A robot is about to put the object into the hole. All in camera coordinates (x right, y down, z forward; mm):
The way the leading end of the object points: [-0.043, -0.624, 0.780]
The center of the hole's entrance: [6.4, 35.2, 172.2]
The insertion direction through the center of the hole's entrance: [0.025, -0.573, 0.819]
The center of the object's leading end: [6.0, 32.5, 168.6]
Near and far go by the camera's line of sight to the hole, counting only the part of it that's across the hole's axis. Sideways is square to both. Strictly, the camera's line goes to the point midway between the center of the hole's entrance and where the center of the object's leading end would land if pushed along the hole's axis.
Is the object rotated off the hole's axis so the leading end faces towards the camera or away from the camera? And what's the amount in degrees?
Towards, 4 degrees
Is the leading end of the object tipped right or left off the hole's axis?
Left
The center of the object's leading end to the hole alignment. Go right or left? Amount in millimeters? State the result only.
Right, 0.2 mm
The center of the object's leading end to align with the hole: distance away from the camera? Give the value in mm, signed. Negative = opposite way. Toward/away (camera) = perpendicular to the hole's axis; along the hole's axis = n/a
4.4
